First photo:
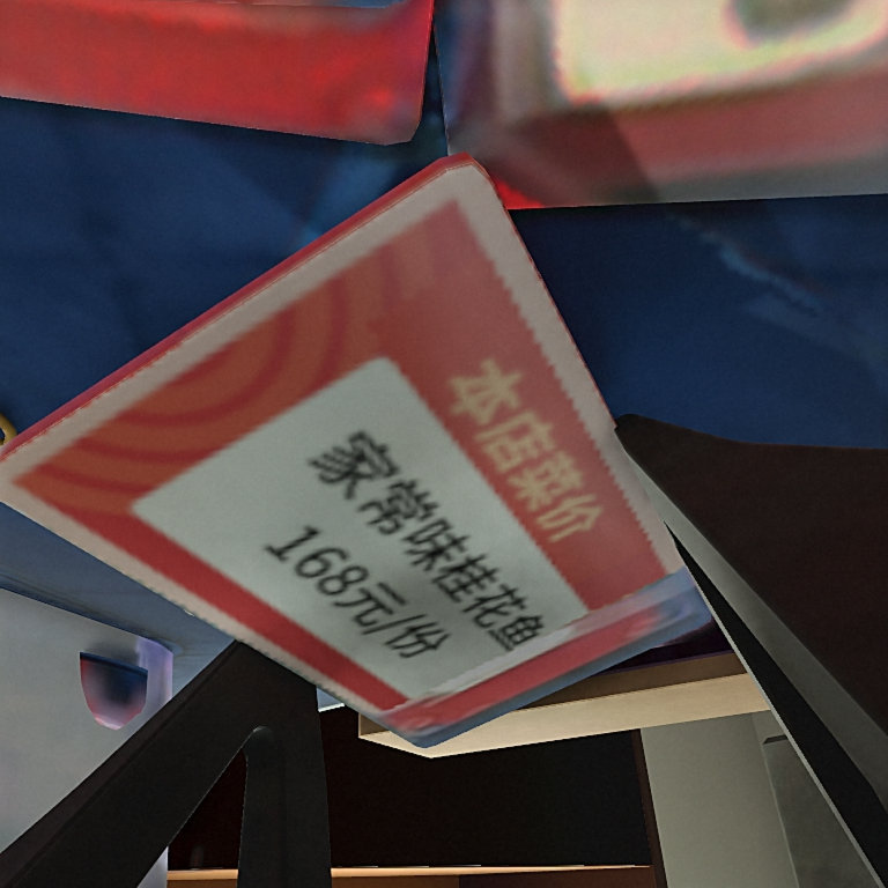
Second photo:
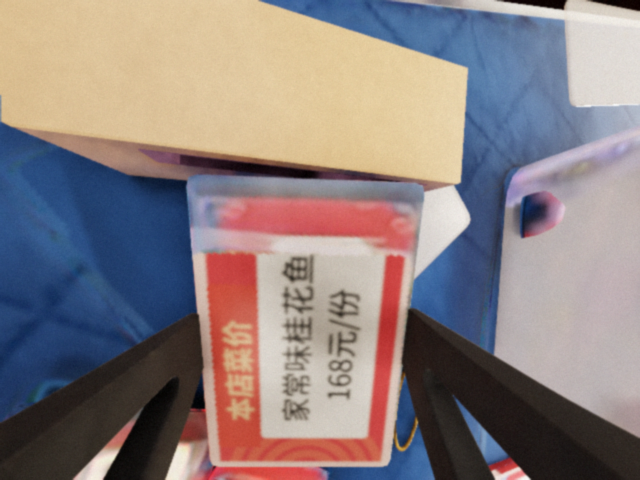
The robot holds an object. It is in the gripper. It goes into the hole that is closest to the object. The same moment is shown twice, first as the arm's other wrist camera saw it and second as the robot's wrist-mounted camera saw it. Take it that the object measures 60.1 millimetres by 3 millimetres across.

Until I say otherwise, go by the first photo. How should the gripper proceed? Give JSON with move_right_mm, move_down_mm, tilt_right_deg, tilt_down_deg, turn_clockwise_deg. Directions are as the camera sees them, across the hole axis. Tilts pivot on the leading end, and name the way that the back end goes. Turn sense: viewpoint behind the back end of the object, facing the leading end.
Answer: {"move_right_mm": -0.8, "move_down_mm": -5.1, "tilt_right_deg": 3, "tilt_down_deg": 9, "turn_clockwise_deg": 14}
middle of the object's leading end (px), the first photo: (560,681)
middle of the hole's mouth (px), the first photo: (557,657)
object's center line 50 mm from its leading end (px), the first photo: (425,548)
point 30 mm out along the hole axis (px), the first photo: (499,611)
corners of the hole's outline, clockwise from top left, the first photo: (407,665), (728,602), (742,647), (408,705)
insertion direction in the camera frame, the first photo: [0.44, 0.48, 0.76]
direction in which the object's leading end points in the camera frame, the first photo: [0.48, 0.59, 0.65]
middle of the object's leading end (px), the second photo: (307,178)
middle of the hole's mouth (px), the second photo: (306,174)
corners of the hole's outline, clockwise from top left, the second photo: (163,152), (415,183), (398,188), (178,164)
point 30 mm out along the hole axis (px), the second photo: (302,281)
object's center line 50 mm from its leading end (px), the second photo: (303,350)
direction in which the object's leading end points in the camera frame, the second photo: [0.04, -0.98, -0.19]
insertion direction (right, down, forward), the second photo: [0.04, -1.00, -0.03]
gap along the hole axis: 2.5 mm
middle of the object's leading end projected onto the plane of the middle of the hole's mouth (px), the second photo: (308,168)
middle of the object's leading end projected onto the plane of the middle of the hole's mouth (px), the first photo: (564,684)

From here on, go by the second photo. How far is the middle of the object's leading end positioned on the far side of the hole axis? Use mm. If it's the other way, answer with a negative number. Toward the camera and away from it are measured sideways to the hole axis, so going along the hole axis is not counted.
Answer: -5.1

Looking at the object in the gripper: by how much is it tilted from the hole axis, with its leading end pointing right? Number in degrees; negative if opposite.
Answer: -1
